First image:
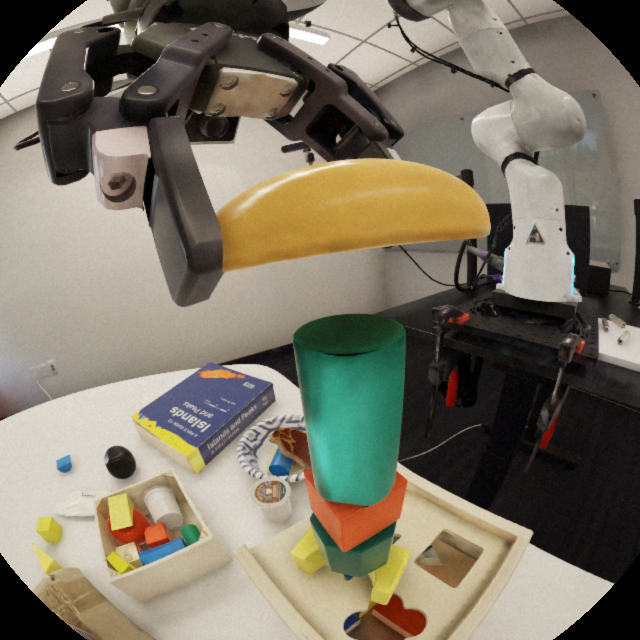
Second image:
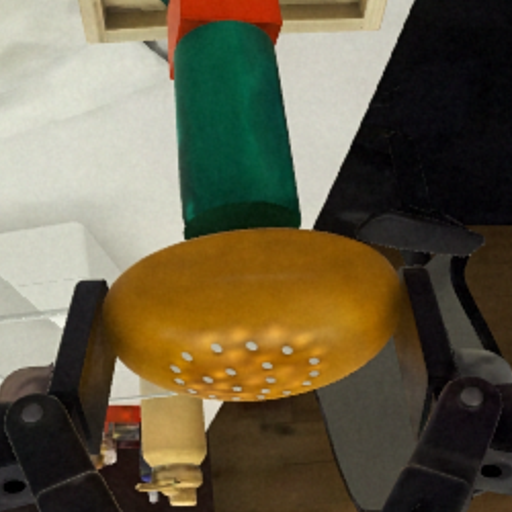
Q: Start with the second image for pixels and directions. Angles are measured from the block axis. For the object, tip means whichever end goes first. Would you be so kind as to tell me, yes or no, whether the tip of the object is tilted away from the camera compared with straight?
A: Yes

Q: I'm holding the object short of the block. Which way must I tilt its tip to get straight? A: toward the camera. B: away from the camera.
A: A

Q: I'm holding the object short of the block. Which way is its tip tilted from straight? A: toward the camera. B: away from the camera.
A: B
